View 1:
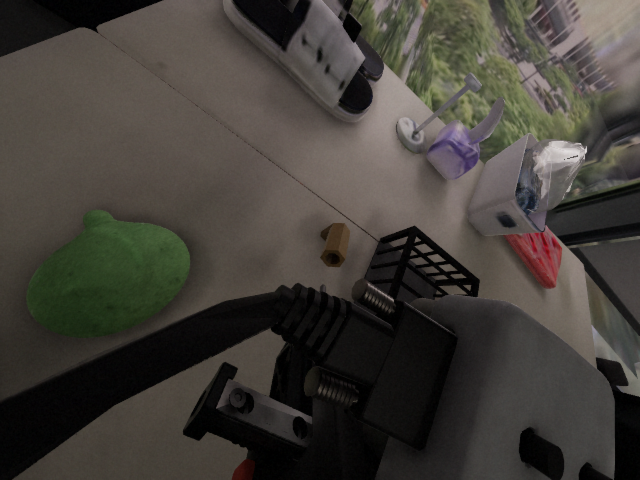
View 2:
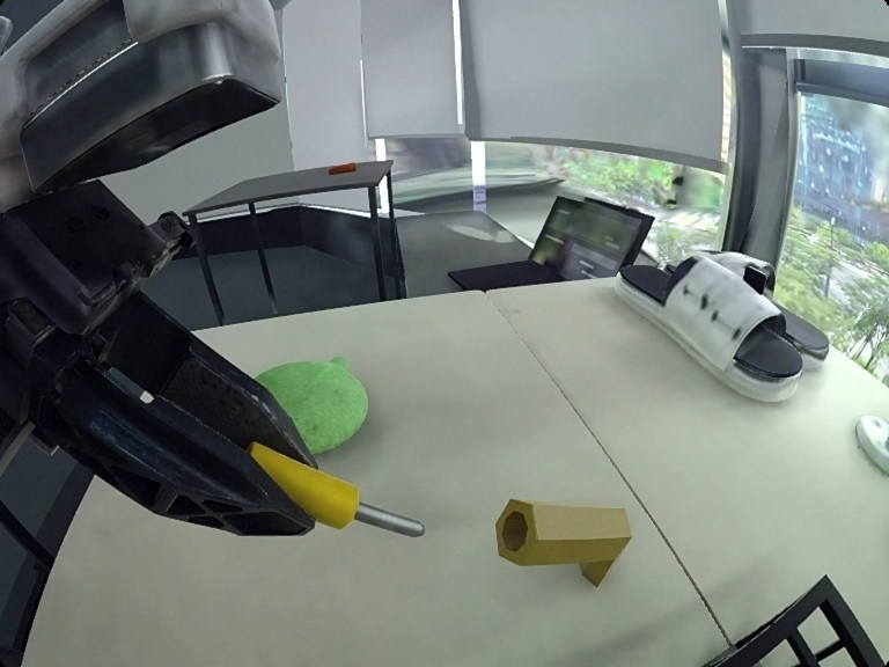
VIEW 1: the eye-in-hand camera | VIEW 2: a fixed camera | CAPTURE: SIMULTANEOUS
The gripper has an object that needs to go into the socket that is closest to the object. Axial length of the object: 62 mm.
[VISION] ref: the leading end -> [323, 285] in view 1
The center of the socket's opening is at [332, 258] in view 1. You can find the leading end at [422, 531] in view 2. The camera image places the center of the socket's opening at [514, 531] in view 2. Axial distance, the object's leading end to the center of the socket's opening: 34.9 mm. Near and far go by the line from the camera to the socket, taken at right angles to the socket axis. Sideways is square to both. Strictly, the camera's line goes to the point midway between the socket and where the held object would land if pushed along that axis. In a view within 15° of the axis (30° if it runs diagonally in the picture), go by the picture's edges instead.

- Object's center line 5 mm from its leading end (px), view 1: [322, 289]
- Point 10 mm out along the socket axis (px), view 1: [330, 265]
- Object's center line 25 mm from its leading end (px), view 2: [357, 510]
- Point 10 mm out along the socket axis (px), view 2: [491, 530]
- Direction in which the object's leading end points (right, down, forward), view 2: [0.76, 0.49, 0.42]
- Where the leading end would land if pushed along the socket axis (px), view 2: [507, 537]
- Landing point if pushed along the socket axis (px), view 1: [329, 261]
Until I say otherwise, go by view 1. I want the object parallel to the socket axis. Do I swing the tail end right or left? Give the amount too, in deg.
6 degrees left
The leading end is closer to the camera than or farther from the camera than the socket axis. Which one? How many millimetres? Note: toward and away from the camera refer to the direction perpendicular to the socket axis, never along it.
4.0 mm farther
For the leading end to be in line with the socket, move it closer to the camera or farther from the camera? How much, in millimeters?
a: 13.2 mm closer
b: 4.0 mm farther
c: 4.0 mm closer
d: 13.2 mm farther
c
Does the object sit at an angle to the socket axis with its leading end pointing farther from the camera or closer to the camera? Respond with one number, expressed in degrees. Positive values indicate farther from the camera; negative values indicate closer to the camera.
13
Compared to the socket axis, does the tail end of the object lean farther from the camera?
No
